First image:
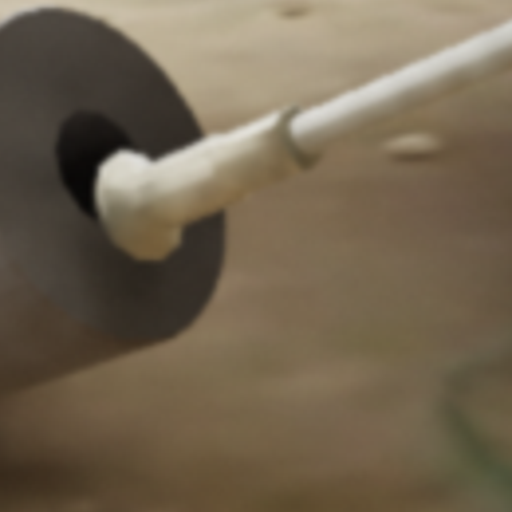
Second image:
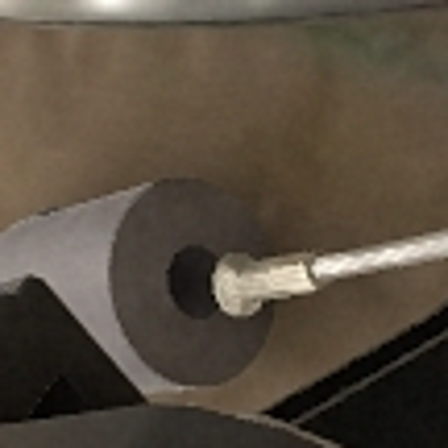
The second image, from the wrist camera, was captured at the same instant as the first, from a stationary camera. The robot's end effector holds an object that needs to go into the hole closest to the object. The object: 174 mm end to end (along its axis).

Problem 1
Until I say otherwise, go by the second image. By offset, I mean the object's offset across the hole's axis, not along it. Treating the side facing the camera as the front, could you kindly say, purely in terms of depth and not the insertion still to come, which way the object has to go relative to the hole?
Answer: Toward the front
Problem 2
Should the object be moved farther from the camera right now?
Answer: No
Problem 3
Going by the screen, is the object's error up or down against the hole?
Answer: The error is down on the screen.
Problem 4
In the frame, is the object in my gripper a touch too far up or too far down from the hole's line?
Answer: down
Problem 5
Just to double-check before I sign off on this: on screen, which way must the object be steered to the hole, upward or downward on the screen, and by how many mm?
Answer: Upward, 1.5 mm
